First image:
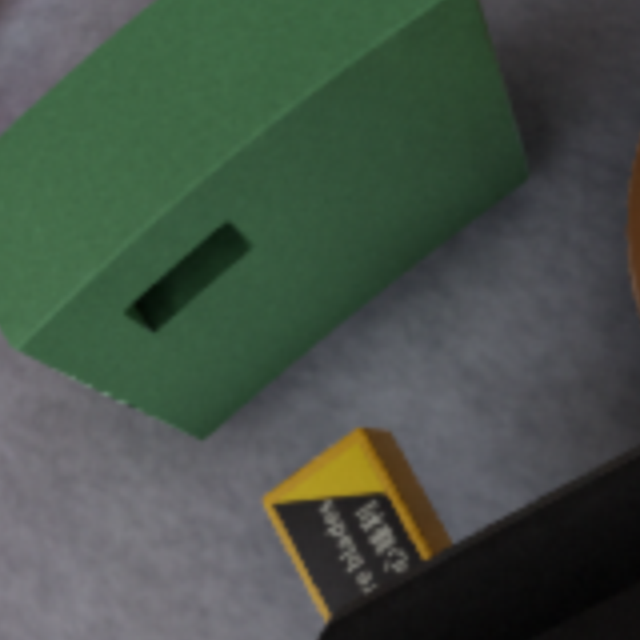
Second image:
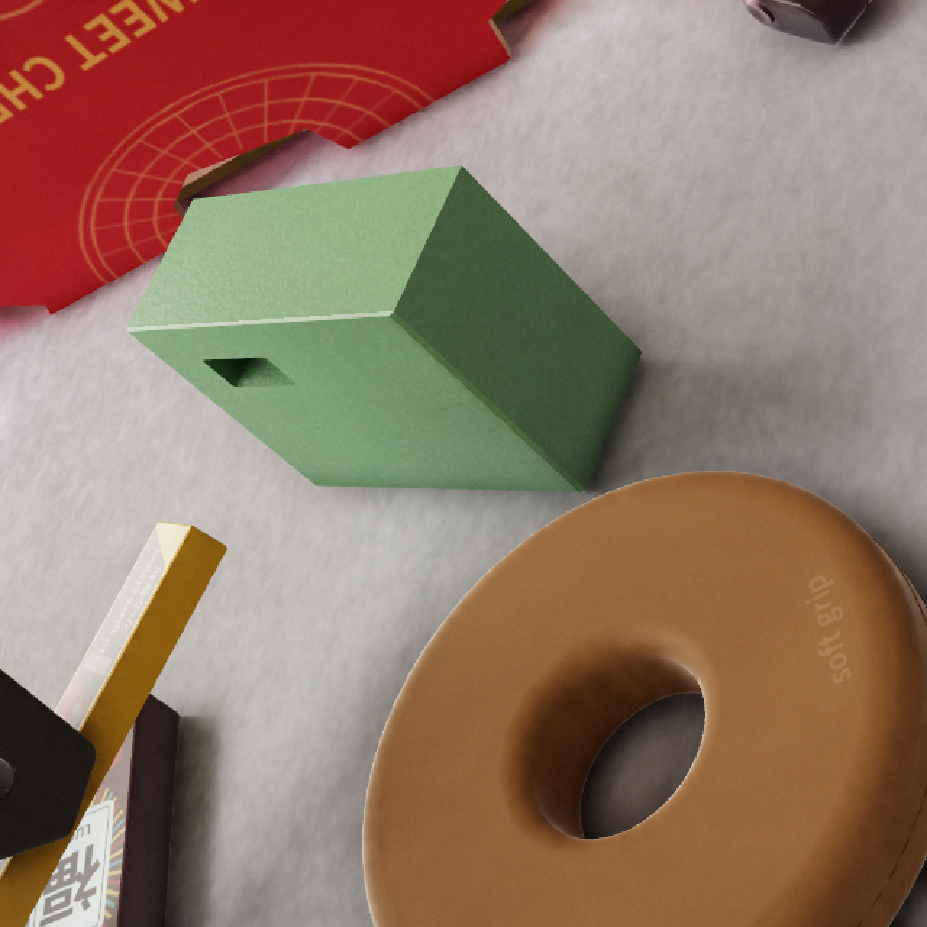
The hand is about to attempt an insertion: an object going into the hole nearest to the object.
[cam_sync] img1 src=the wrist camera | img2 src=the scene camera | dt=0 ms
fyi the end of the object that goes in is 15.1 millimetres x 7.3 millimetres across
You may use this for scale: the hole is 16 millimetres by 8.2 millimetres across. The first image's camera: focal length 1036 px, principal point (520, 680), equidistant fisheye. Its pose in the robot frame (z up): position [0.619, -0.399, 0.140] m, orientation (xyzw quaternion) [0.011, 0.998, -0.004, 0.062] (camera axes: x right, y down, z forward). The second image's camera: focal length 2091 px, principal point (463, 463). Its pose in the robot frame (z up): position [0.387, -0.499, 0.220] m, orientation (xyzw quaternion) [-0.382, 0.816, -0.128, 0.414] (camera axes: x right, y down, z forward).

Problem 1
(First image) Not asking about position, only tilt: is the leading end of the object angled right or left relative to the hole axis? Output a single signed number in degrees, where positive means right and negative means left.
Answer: 8
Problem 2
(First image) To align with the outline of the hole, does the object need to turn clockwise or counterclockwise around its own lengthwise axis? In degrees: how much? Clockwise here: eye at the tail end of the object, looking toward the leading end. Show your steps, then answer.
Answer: Across its leading end, its midline runs from (275, 498) to (375, 425)
Matched to the hole, that would run from (267, 497) to (381, 427)
So it's rolled about 14° counterclockwise
Answer: clockwise, 14°
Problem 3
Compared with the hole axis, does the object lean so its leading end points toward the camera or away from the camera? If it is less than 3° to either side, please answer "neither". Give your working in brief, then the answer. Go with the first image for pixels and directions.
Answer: Leading end at (324, 462)
10 mm back along its center line: (365, 539)
If it were straight, that would be at (375, 530)
The difference has a component of 1.8 px away from the camera
At about 2.52 px/mm, that's 1.8 / 2.52 = 0.7 mm
Its tail end leans asin(0.7 / 10) = 4° that way, so its leading end points toward the camera
Answer: toward
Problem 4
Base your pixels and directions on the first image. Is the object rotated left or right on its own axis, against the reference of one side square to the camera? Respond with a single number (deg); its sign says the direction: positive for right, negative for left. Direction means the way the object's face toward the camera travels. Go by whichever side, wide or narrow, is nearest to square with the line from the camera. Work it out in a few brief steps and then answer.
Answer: Across its leading end, its midline runs from (275, 498) to (375, 425)
Square to the camera, that would run from (264, 495) to (383, 430)
So it's rolled about 25° left
Answer: -25
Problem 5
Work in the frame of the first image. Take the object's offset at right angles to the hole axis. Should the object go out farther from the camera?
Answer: No
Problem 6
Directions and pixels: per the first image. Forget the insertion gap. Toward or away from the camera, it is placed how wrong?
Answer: Too far away from the camera
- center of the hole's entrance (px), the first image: (189, 278)
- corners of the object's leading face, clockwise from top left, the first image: (258, 498), (360, 423), (390, 427), (291, 498)
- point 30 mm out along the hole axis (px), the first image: (330, 466)
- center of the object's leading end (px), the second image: (193, 533)
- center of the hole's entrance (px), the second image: (249, 372)
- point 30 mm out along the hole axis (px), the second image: (170, 532)
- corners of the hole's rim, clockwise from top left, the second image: (201, 359), (264, 357), (297, 385), (234, 387)
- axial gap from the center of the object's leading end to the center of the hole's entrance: 27.4 mm
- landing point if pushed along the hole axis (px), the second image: (263, 388)
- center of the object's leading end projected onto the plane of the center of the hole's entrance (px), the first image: (199, 296)
